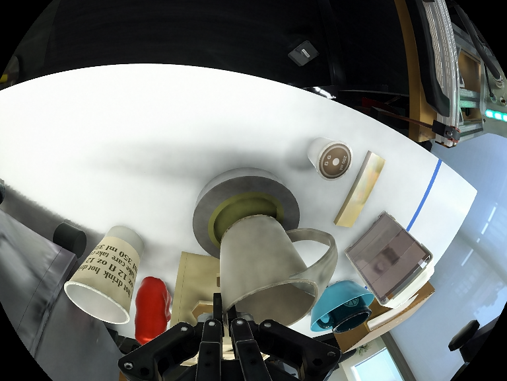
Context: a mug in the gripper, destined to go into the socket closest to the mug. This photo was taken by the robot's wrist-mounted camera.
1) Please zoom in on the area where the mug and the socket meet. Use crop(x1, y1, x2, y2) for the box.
crop(170, 140, 400, 370)
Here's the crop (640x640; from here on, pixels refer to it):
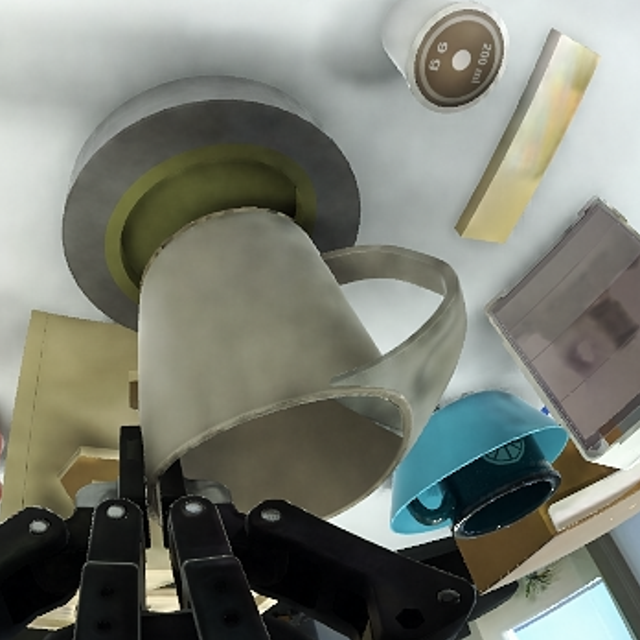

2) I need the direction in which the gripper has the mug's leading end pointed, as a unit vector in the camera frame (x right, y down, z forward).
[-0.17, -0.39, 0.90]

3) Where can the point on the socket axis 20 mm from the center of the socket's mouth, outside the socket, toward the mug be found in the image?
x=222, y=272

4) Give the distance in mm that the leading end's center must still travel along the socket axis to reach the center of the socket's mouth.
9.0 mm

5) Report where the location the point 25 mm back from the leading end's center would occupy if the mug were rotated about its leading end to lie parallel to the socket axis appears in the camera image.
x=240, y=325

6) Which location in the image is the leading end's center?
x=230, y=285

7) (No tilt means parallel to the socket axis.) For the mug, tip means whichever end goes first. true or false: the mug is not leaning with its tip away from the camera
false

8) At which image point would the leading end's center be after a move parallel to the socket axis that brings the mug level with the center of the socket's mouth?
x=227, y=272

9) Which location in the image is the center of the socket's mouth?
x=216, y=242

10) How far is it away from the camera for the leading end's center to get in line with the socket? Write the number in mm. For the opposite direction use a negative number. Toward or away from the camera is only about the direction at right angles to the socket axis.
-18.4

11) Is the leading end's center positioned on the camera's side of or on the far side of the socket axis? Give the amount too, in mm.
18.4 mm to the far side

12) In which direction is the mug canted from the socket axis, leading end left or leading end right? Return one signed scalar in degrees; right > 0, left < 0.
-1
